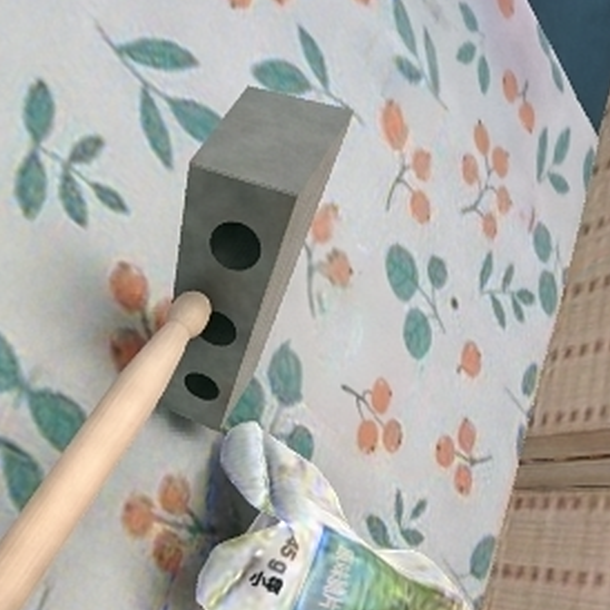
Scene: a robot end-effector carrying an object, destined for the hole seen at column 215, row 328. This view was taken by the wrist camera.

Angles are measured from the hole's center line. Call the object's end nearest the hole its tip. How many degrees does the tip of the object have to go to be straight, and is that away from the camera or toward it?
2°, away from the camera

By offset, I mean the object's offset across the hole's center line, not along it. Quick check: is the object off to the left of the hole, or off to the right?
It's off to the left.

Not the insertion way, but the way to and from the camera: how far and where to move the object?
8.8 mm farther from the camera

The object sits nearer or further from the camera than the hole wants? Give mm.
Nearer, 8.8 mm.
